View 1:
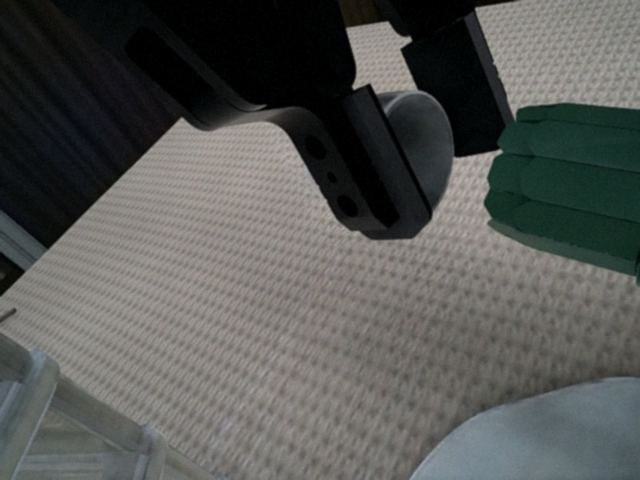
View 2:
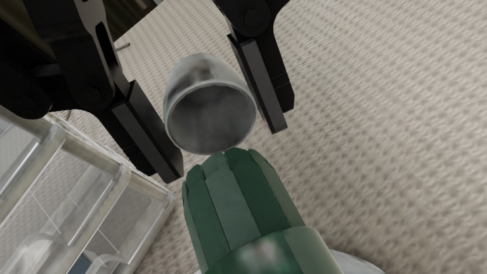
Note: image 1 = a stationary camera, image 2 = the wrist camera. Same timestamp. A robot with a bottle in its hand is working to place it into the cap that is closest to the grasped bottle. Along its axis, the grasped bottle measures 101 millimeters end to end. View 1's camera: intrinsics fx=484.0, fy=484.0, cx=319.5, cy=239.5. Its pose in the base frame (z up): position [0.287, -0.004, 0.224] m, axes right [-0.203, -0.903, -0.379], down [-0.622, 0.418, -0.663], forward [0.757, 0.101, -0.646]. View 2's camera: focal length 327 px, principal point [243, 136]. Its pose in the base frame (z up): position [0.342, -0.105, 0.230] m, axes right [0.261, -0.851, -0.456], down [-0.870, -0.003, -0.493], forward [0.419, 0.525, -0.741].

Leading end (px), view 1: [510, 170]
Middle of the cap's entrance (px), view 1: [415, 160]
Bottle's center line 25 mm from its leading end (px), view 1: [630, 192]
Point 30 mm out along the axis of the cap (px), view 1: [515, 165]
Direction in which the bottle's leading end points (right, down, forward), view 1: [-0.75, -0.27, 0.60]
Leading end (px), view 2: [223, 175]
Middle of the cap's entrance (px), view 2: [212, 121]
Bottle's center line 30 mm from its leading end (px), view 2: [258, 257]
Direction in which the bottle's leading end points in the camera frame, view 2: [-0.37, -0.71, 0.60]
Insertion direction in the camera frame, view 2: [-0.25, -0.63, 0.73]
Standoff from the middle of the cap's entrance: 30 mm
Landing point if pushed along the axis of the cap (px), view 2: [208, 123]
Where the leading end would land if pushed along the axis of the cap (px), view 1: [411, 164]

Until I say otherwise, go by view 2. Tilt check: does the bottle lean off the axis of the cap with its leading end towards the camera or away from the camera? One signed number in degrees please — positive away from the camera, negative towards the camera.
-10

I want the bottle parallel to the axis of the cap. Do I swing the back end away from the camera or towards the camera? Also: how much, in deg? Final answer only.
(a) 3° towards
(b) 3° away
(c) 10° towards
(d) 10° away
c

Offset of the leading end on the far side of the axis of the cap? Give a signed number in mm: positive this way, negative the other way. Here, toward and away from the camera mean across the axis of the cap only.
0

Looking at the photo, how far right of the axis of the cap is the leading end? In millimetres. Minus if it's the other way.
-2

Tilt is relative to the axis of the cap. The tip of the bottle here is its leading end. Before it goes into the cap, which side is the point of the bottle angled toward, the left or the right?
It's angled toward the left.

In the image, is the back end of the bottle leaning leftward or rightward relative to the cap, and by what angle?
Rightward, 6°

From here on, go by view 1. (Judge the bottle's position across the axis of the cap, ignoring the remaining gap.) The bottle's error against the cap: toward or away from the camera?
Toward

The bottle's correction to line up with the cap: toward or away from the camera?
Away

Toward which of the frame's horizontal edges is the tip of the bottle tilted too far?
Toward the top edge

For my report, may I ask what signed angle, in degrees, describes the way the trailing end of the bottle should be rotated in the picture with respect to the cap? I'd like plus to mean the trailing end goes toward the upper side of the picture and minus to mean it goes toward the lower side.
+7°
